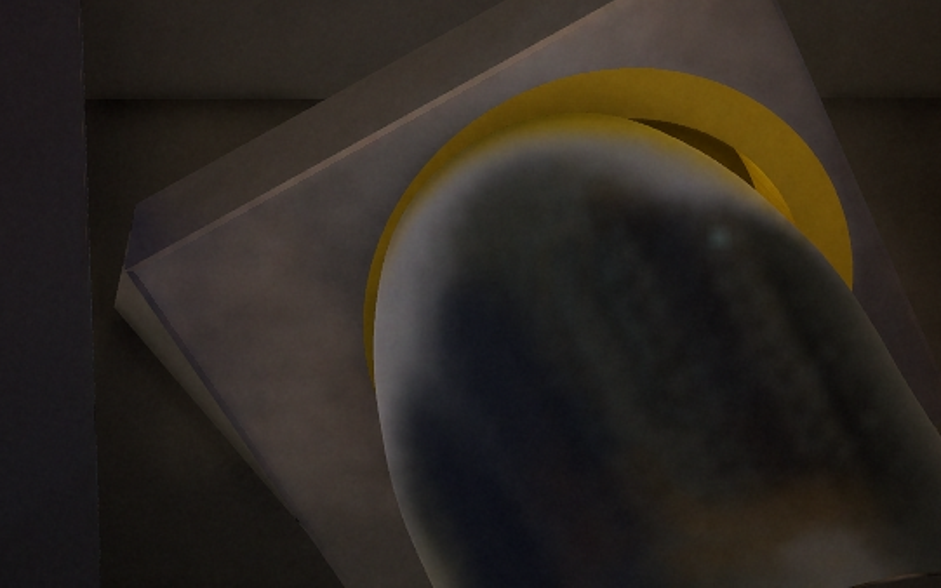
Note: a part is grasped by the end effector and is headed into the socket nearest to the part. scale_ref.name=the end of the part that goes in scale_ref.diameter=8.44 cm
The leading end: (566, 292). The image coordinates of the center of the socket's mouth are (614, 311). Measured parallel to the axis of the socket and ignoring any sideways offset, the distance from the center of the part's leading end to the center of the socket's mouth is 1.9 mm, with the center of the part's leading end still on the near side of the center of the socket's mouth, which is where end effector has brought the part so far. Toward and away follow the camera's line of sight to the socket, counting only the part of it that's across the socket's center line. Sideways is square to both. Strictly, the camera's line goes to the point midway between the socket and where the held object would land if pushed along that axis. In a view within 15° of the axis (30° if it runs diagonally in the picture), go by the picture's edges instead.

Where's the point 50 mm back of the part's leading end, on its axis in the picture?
(627, 406)
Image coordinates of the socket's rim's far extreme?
(699, 458)
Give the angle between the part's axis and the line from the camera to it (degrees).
27 degrees
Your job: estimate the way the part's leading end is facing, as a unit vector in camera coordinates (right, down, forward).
[-0.17, -0.32, 0.93]
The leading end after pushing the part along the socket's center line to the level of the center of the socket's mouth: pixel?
(564, 288)
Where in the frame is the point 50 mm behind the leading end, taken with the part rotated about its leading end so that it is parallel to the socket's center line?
(630, 408)
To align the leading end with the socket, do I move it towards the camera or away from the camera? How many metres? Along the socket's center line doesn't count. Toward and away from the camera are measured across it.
Away, 0.0107 m
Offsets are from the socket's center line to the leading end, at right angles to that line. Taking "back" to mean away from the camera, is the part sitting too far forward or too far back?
too far forward
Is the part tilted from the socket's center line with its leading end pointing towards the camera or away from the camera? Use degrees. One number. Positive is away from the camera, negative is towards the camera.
+1
